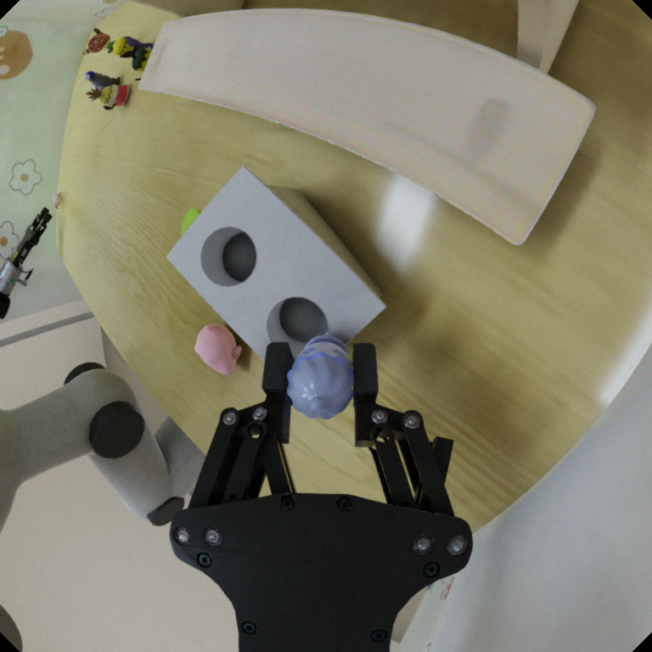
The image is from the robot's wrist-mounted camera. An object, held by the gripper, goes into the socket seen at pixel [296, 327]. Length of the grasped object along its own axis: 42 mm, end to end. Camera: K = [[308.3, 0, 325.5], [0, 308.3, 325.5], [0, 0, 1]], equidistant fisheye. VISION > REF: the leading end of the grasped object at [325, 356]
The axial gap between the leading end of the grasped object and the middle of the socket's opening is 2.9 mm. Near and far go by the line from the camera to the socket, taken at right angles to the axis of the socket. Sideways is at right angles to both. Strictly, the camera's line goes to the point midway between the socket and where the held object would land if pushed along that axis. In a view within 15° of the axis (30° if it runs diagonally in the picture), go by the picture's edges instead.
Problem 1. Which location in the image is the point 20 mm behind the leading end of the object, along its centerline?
[322, 376]
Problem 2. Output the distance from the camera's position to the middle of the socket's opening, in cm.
13.2 cm
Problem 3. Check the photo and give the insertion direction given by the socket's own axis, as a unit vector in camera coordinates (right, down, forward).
[0.07, -0.21, 0.98]
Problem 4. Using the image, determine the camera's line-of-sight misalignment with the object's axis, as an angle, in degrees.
22
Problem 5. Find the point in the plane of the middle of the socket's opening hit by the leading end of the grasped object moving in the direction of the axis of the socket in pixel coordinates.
[326, 354]
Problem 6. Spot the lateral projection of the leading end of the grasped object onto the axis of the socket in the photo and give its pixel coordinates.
[295, 329]
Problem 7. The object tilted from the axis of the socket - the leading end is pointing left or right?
Left
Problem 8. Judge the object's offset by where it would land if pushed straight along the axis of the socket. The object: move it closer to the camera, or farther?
Closer
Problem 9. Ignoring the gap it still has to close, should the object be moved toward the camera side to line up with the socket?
Yes
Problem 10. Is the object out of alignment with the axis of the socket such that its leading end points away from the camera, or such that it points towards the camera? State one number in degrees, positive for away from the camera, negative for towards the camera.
-3
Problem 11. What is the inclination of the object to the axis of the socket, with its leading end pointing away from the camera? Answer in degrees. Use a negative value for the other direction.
-3
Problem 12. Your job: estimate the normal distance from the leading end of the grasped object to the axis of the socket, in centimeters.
1.73
